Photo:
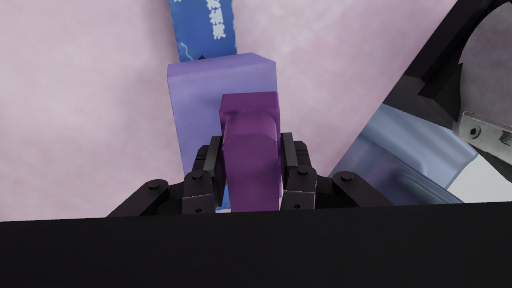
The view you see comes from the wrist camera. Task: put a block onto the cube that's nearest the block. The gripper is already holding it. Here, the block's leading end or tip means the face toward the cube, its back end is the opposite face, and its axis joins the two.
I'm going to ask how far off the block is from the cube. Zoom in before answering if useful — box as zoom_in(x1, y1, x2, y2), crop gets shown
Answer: zoom_in(100, 0, 340, 240)
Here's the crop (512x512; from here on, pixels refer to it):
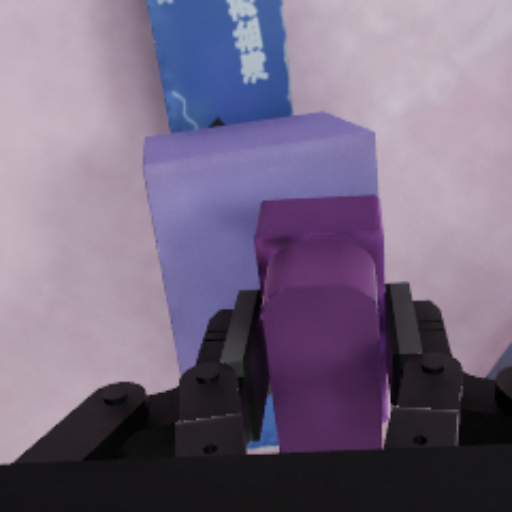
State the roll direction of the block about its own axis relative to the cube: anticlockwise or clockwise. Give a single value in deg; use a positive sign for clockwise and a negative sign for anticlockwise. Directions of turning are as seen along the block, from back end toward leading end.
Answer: +0.6
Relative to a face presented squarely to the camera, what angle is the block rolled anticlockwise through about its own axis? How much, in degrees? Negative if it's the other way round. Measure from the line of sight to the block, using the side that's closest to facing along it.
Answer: +4.5
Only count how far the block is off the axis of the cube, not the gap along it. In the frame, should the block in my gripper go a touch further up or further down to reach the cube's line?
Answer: up
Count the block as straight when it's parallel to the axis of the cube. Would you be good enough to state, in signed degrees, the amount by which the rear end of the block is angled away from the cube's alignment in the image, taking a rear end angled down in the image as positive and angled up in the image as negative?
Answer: +16.1°
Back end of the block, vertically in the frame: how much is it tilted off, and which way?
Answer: 16.1°, down
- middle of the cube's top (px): [276, 259]
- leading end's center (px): [327, 298]
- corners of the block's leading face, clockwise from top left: [259, 199], [380, 193], [385, 382], [282, 386]
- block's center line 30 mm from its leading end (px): [325, 367]
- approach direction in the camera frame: [-0.23, -0.32, 0.92]
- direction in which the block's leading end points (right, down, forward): [0.01, -0.58, 0.82]
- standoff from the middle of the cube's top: 30.2 mm
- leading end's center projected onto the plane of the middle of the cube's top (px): [305, 268]
